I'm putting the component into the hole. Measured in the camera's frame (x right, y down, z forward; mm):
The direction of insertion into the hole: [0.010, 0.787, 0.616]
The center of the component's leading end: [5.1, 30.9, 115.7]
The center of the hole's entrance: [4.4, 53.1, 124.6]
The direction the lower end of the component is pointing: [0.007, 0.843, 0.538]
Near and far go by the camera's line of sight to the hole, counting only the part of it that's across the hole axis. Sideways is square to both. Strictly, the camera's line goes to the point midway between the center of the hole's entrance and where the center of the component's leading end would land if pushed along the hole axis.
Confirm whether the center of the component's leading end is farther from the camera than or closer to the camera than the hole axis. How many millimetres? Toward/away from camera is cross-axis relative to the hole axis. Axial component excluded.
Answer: farther, 6.7 mm

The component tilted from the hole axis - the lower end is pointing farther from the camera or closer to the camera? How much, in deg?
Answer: closer, 6°

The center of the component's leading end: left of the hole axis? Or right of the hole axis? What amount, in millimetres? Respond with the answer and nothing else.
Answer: right, 0.6 mm
